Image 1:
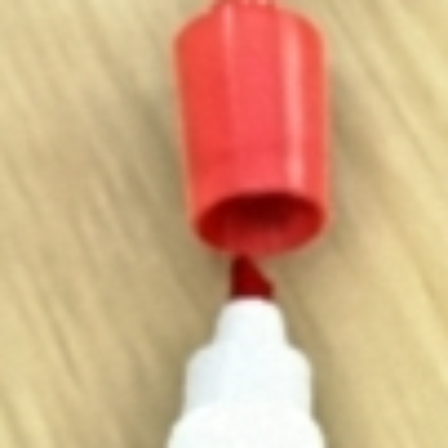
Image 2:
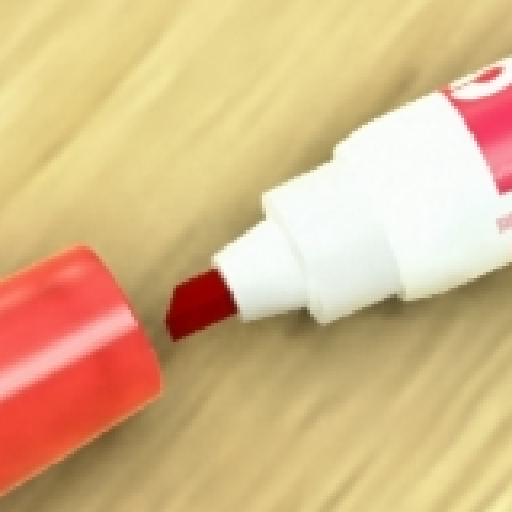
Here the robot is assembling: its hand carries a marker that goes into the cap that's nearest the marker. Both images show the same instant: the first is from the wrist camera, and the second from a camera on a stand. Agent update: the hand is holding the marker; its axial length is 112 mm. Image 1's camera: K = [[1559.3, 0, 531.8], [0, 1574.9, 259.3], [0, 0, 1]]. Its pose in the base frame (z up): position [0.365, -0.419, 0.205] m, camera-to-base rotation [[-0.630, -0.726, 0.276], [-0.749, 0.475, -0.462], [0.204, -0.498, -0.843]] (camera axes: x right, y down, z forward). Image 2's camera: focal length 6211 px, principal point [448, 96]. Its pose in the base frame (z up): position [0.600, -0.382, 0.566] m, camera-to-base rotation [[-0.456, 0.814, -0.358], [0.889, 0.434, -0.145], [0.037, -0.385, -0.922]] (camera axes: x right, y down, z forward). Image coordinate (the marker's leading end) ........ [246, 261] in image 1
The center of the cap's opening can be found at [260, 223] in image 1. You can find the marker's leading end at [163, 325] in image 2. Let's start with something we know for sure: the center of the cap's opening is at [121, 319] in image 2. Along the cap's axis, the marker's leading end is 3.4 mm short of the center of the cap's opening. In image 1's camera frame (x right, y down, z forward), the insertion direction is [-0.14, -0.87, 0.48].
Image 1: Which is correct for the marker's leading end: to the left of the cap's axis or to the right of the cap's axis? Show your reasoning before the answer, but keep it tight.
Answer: Leading end at [246, 261], cap at [260, 223]
Gap along the axis ≈ 3.4 mm
Pushed straight in, it lands at [244, 235]
Its miss has a component of 16.4 px to the left
Scale that way ≈ 9.19 px/mm
Offset = 16.4 / 9.19 = 1.8 mm
Answer: left
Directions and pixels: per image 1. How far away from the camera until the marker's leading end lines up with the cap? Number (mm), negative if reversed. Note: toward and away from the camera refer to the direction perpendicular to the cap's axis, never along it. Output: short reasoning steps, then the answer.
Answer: Image 1: leading end at [246, 261], cap at [260, 223]
Image 2: leading end at [163, 325], cap at [121, 319]
Let g be the gap along the axis, d the offset away from image 1's camera, and s the offset to the right in image 1
s ≈ -1.8 mm
In image 1 it looks 4.0 mm out along the axis: 0.86 g + 0.52 d = 4.0
In image 2 it looks 3.0 mm out along the axis: 0.99 g - 0.16 d - 0.04 s = 3.0
Solving: g = 3.3 mm, d = 2.2 mm
Answer: -2.2
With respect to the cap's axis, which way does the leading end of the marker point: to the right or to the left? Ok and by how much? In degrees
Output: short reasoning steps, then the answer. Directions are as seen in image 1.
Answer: Leading end at [246, 261]
10 mm back along its center line: [243, 342]
If it were straight, that would be at [251, 343]
The difference has a component of 7.7 px to the left
At about 9.52 px/mm, that's 7.7 / 9.52 = 0.8 mm
Its back end leans asin(0.8 / 10) = 5° that way, so its leading end points to the right
Answer: 5 degrees right
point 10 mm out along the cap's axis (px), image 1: [265, 304]
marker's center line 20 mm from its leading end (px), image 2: [368, 231]
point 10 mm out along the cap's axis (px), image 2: [220, 265]
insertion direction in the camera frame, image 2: [-0.86, 0.47, -0.23]
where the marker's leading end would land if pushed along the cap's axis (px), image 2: [130, 343]
